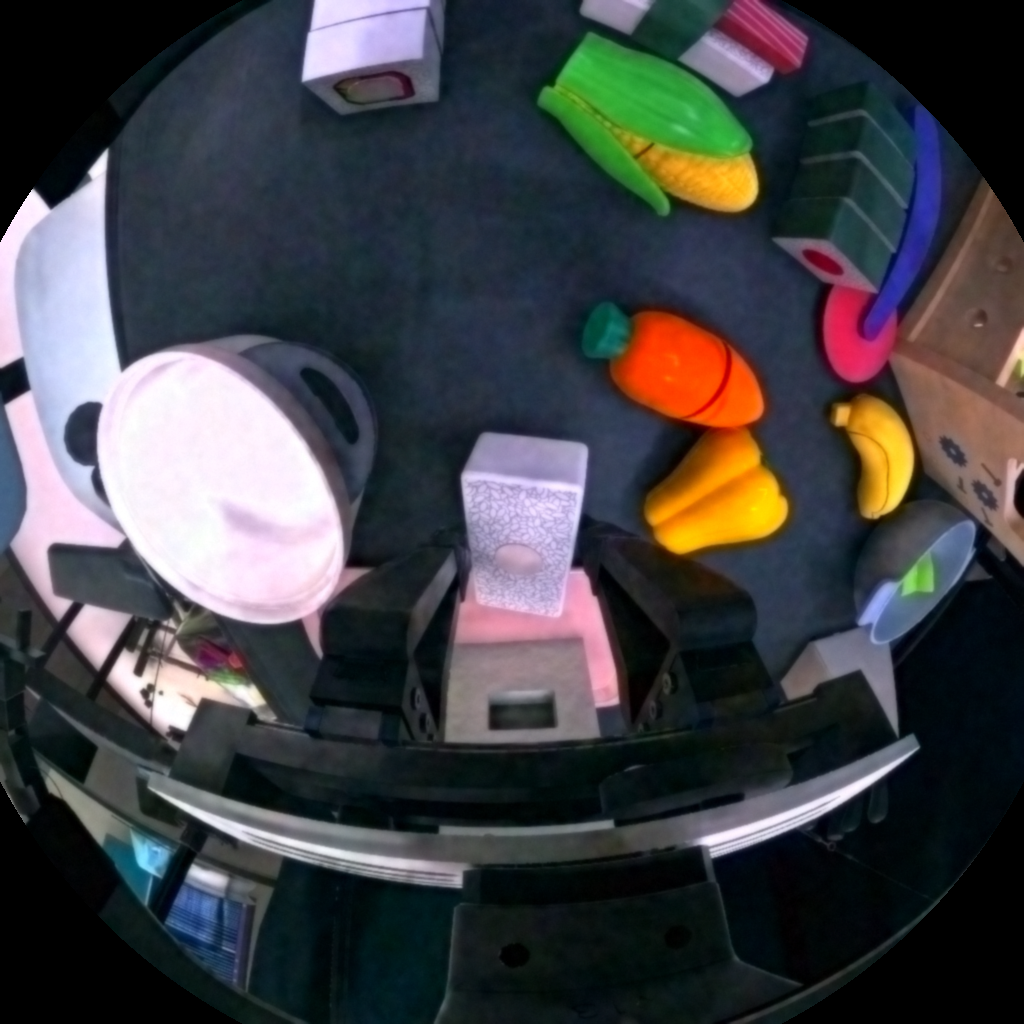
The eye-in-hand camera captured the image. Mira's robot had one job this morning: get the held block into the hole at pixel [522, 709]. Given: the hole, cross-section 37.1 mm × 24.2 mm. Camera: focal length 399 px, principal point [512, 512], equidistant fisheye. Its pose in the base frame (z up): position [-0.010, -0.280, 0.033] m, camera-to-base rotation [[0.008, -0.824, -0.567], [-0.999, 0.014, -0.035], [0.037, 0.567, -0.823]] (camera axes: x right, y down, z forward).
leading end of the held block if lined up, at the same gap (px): [523, 623]
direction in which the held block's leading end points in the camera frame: [0.01, 0.71, 0.70]

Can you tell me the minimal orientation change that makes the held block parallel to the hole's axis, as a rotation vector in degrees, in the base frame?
[0, 10, 0]
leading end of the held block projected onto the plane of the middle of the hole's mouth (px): [522, 681]

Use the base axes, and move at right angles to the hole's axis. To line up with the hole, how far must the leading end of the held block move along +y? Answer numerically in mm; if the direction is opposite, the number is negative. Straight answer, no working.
1.0
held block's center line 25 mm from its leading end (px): [524, 553]
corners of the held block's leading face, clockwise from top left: [489, 562], [566, 574], [560, 619], [476, 605]

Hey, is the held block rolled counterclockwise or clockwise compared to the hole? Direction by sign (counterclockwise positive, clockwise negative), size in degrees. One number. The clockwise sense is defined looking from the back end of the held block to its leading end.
-13

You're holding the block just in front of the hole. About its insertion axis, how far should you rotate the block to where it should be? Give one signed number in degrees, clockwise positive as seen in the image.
-13°

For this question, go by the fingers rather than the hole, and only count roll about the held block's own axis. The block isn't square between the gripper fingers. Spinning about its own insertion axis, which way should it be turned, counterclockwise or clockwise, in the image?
counterclockwise

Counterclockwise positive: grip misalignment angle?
-13°

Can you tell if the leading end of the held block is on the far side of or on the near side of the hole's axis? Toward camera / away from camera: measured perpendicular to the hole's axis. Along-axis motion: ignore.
far side

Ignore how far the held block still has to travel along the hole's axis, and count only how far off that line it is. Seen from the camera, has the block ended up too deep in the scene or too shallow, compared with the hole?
Too deep
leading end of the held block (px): [523, 589]
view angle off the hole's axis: 27°

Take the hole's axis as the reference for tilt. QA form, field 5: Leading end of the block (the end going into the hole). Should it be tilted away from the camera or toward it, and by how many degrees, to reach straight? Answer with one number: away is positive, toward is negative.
-10°

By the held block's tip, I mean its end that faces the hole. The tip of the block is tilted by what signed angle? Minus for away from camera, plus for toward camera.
-10°

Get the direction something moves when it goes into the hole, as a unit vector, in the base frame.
[-1.00, -0.02, 0.00]
